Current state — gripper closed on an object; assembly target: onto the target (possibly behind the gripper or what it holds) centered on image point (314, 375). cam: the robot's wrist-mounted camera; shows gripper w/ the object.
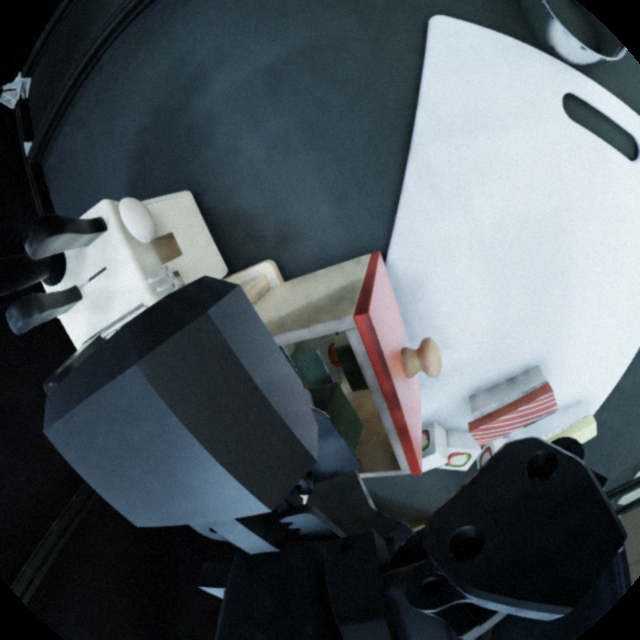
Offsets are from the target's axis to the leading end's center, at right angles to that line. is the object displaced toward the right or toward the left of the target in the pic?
toward the right
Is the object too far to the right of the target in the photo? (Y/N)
Y
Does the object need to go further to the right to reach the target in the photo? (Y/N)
N
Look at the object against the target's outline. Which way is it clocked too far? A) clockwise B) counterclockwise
B
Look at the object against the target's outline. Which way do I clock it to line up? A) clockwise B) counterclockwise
A
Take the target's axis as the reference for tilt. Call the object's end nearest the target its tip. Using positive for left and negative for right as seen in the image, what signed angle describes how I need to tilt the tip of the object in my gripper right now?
5°
